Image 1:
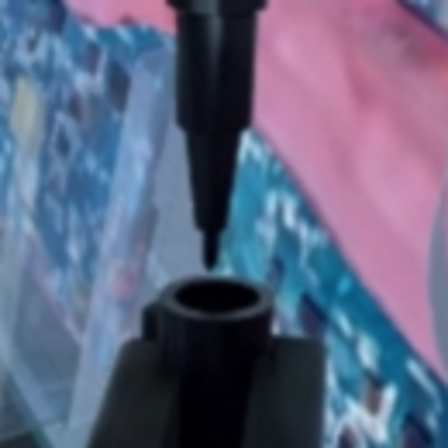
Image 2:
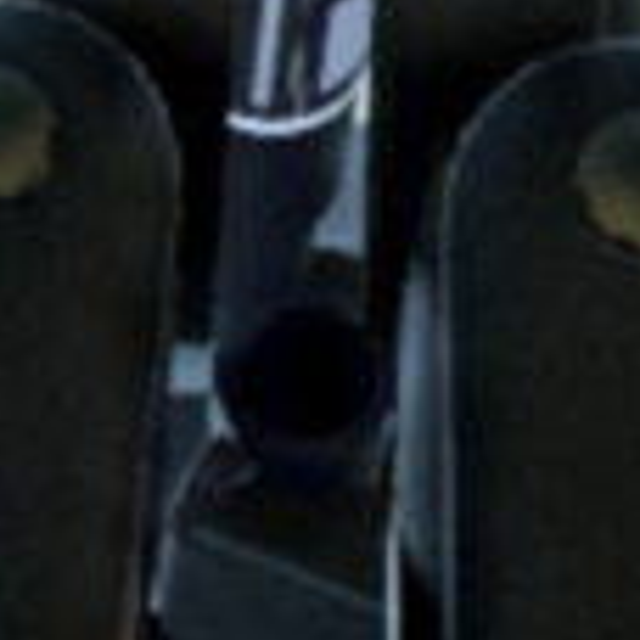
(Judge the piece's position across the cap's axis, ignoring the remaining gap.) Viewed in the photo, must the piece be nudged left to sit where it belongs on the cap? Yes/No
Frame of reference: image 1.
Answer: No
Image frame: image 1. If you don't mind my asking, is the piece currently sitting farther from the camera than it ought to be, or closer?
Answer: farther
